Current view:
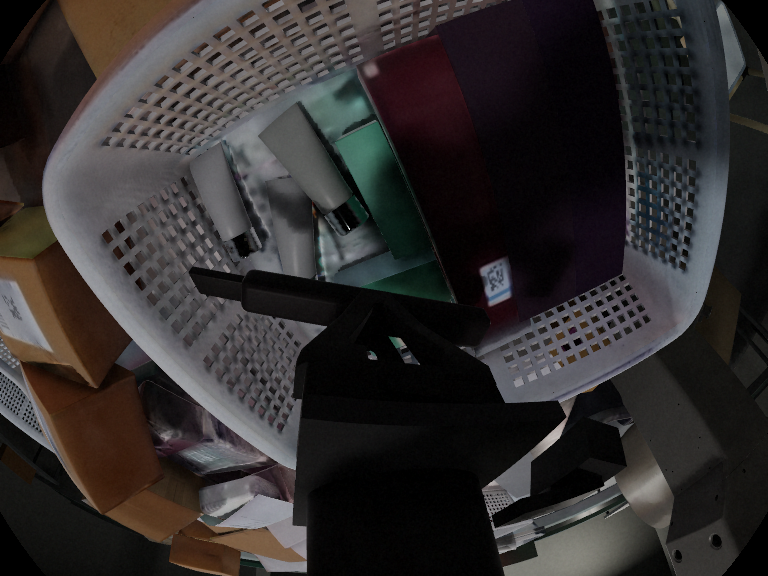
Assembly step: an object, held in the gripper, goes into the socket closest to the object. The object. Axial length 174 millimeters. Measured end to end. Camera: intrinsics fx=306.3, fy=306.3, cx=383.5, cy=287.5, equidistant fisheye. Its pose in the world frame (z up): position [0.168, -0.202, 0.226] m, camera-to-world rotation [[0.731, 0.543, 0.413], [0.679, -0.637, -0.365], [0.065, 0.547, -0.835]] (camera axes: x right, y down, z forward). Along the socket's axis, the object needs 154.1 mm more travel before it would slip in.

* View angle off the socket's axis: 26°
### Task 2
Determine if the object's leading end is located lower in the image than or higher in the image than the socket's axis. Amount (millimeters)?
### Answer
Lower, 0.1 mm
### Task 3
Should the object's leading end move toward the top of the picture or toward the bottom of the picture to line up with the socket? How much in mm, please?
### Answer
Up, 0.1 mm
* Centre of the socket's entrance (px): [572, 340]
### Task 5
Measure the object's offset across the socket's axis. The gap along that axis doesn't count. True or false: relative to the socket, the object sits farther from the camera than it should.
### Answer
False
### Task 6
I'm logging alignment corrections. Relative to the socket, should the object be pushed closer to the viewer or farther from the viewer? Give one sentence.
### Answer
It should be pushed farther from the viewer.
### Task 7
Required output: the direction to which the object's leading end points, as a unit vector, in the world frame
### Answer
[0.89, 0.46, -0.03]
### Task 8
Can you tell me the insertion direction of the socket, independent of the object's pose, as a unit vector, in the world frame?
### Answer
[0.92, 0.31, -0.23]
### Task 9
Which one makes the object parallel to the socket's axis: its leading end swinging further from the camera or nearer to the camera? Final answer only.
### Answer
Further
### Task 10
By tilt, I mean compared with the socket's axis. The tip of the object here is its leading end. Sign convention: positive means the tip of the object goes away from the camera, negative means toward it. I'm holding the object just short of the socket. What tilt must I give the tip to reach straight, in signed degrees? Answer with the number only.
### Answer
15
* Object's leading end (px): [482, 328]
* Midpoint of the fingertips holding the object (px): [372, 310]
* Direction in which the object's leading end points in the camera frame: [0.96, 0.17, 0.23]
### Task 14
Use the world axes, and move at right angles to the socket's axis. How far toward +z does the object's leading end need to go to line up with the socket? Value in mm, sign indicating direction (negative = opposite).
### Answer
-9.2
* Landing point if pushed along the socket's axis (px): [582, 342]
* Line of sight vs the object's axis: 57°
